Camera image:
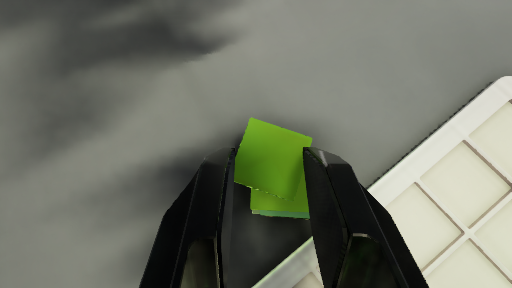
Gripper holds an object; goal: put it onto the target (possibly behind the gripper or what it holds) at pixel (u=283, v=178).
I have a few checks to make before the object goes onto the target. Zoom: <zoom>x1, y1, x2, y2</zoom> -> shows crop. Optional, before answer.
<zoom>170, 60, 360, 250</zoom>
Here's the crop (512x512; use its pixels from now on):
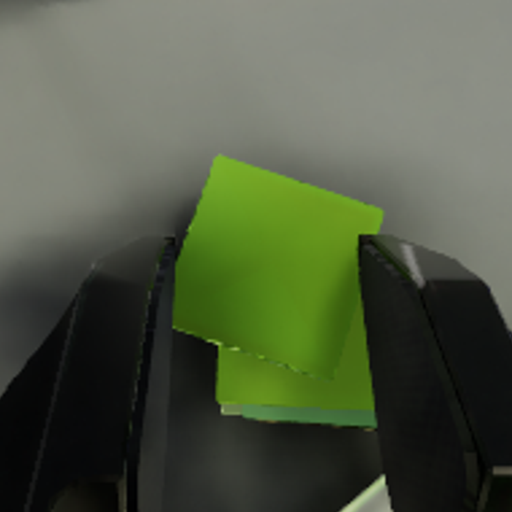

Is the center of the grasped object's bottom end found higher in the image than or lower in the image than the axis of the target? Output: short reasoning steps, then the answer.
Leading end at (271, 267), target at (305, 319)
Gap along the axis ≈ 6.3 mm
Pushed straight on, it lands at (272, 275)
Its miss has a component of 44.4 px up in the image
Scale that way ≈ 6.35 px/mm
Offset = 44.4 / 6.35 = 7.0 mm
Answer: higher

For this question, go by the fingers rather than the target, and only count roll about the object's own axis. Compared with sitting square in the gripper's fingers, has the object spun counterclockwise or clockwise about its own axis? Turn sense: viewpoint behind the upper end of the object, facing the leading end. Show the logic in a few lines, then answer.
Across its leading end, its midline runs from (187, 239) to (355, 296)
Square in the fingers, that would run from (182, 264) to (359, 271)
So it's rolled about 17° clockwise
Answer: clockwise

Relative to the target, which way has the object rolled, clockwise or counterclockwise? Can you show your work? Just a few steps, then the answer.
Across its leading end, its midline runs from (187, 239) to (355, 296)
Matched to the target, that would run from (182, 263) to (359, 272)
So it's rolled about 16° clockwise
Answer: clockwise
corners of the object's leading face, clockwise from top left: (216, 159), (381, 215), (329, 383), (156, 322)
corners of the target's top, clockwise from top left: (223, 232), (392, 236), (393, 412), (215, 404)
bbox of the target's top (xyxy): [215, 232, 393, 412]
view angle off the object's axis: 11 degrees
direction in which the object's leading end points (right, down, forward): [-0.03, 0.23, 0.97]
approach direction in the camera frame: [0.08, 0.24, 0.97]
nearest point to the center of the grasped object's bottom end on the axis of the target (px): (305, 314)
